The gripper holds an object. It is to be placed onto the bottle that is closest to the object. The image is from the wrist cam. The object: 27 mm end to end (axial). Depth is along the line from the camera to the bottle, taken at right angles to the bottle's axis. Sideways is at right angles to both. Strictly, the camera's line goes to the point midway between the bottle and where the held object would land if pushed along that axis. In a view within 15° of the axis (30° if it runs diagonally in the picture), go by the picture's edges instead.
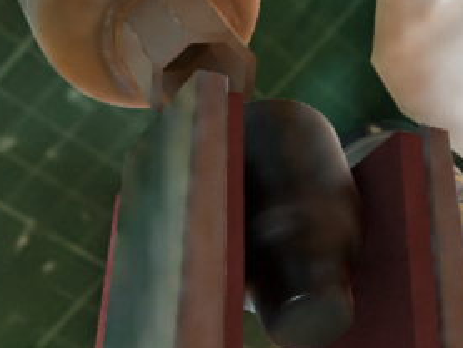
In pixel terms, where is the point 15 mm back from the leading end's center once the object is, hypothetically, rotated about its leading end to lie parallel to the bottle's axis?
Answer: (307, 227)

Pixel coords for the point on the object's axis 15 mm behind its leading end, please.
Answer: (286, 245)

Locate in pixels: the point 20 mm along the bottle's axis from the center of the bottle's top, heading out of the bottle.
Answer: (257, 163)

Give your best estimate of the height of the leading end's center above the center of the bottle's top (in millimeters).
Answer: 12

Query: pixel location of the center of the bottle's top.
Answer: (203, 82)

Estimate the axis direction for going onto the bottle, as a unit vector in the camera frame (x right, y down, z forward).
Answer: [-0.35, -0.45, 0.82]

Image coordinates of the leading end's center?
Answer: (261, 159)

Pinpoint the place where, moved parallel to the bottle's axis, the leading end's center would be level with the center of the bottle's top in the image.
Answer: (230, 113)

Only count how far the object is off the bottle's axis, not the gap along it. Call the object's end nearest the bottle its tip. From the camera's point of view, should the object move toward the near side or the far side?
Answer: Toward the near side.

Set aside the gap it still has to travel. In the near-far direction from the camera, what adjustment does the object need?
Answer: Move it nearer the camera.

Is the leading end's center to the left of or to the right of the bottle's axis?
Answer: Right

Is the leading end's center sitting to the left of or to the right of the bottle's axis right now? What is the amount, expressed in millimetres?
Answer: 1 mm right

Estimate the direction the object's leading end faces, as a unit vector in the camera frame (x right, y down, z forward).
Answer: [-0.20, -0.58, 0.79]

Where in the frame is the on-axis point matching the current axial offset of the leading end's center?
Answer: (233, 126)

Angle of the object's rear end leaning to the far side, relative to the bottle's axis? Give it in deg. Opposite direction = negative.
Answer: 3

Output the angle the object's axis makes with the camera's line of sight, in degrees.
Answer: 42

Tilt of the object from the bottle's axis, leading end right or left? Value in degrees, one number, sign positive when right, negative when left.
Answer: 12
